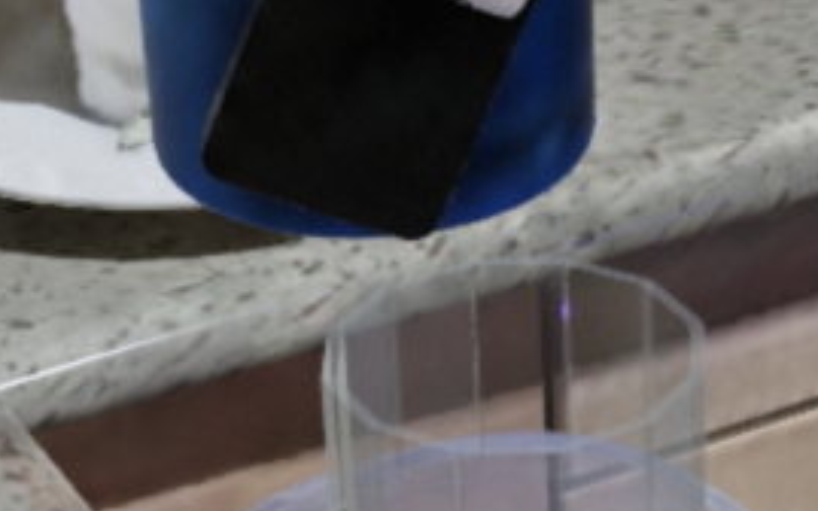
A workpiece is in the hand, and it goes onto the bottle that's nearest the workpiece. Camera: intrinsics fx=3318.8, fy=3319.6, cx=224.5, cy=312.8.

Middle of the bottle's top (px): [511, 351]
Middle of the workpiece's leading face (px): [374, 137]
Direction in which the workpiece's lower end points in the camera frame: [0.07, 0.85, 0.52]
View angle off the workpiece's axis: 61°
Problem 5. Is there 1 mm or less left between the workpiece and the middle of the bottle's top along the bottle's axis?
No
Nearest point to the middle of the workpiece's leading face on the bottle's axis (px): [506, 210]
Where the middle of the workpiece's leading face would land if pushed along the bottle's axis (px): [382, 273]
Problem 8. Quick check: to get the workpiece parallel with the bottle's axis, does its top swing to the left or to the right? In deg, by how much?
0°
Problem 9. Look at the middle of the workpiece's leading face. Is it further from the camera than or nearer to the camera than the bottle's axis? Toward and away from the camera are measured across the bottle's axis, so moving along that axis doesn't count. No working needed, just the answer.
Further
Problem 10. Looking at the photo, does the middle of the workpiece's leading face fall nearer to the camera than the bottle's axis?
No
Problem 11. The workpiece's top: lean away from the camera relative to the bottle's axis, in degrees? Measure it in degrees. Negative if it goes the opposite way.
-2
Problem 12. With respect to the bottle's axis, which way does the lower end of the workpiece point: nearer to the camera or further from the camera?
Further
